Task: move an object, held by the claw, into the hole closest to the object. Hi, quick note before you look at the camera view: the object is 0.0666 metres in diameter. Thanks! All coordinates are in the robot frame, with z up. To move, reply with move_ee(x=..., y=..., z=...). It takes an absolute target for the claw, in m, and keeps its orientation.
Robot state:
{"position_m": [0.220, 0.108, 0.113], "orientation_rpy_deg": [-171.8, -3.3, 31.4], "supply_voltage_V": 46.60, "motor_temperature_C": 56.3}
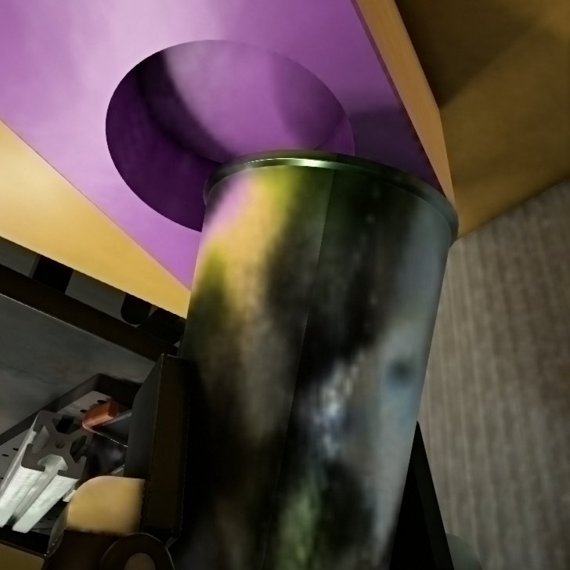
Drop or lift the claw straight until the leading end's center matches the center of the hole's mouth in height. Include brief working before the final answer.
Now at [0.220, 0.108, 0.113]
Move by [0.000, 0.000, -0.014]
x: 0.220 + 0.000 = 0.220
y: 0.108 + 0.000 = 0.108
z: 0.113 - 0.014 = 0.099
Answer: move_ee(x=0.220, y=0.108, z=0.099)
